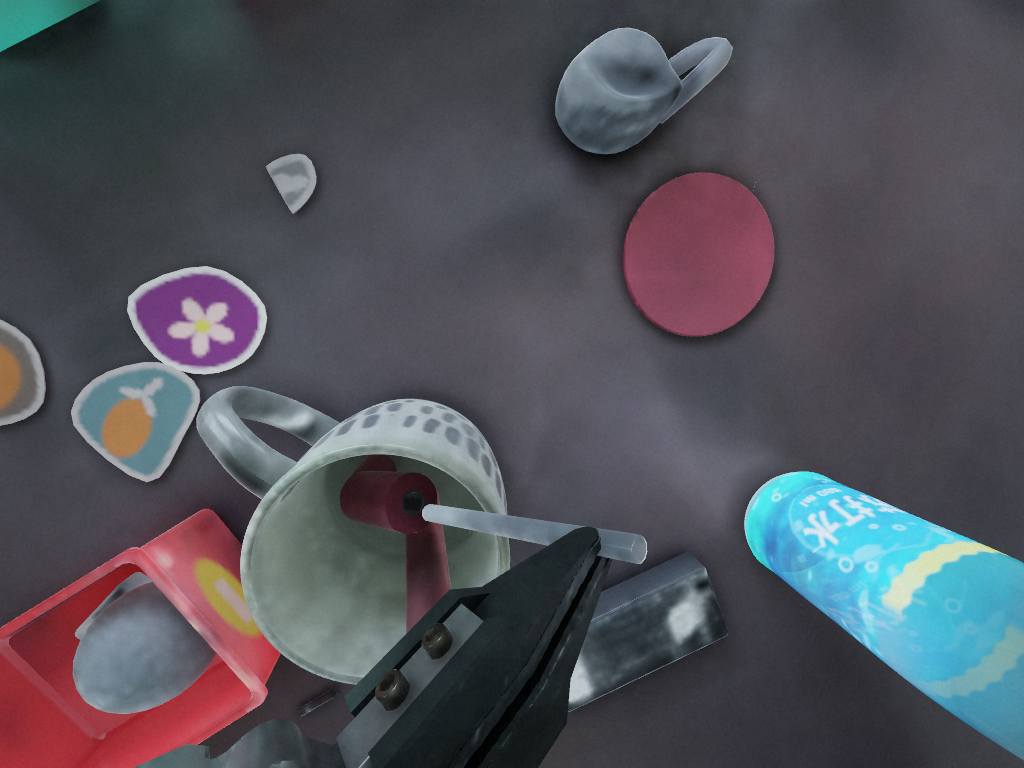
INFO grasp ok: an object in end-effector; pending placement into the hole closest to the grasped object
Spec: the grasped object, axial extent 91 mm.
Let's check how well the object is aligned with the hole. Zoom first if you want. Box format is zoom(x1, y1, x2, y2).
zoom(390, 460, 500, 570)
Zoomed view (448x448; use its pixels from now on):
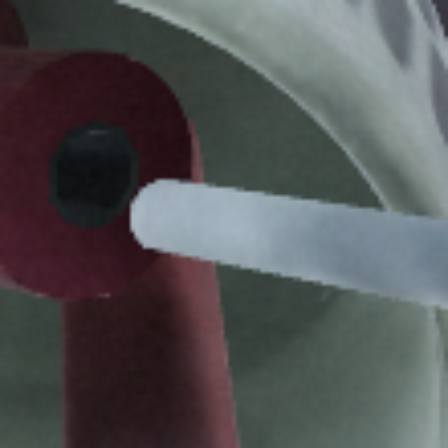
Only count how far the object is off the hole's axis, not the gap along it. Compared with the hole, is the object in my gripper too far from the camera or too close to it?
It's too far from the camera.
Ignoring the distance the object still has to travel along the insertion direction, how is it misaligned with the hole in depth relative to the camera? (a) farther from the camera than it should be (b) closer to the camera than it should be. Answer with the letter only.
a
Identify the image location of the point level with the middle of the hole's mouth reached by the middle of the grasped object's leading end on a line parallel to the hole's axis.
(109, 206)
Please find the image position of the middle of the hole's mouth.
(93, 174)
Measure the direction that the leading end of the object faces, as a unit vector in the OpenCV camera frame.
[-0.68, 0.13, 0.72]
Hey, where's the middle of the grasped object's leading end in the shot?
(156, 213)
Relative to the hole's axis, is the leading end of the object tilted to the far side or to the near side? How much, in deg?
far side, 1 degree
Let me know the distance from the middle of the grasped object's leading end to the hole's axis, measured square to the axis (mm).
3.7 mm
